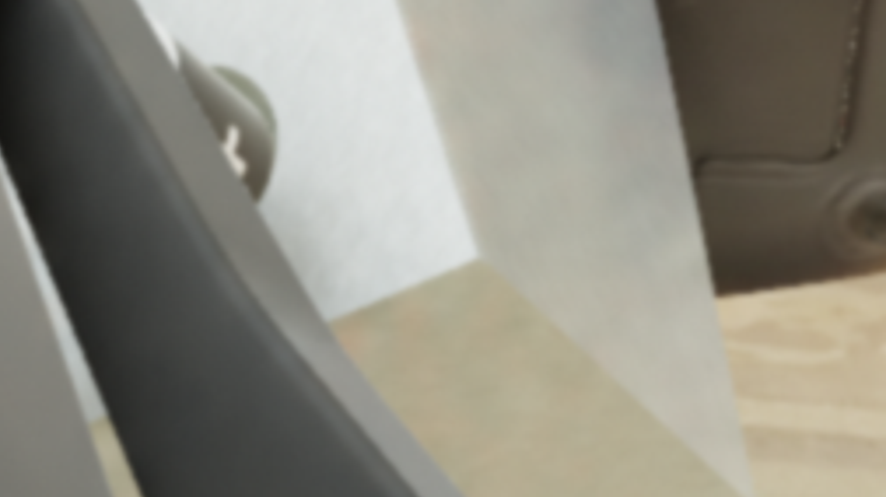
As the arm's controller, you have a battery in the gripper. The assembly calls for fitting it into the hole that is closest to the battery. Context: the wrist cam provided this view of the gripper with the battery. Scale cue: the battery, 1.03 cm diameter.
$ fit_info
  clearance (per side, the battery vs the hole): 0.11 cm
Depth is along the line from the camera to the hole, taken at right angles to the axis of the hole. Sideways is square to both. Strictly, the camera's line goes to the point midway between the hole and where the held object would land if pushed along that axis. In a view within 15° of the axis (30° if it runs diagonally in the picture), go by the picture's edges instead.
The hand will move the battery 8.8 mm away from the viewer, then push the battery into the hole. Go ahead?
No. Swing the battery's rear end 8 deg toward the viewer, pivoting on its leading end. Then make that move, and slide it straight in.

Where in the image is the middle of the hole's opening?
(185, 156)

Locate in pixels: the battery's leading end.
(213, 189)

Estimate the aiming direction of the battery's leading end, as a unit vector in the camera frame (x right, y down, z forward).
[0.63, 0.50, 0.60]

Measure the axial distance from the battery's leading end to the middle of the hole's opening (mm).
7.6

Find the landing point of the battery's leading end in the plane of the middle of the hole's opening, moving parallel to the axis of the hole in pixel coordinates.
(273, 237)

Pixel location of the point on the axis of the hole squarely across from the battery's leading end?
(125, 107)

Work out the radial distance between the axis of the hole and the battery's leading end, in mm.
8.8
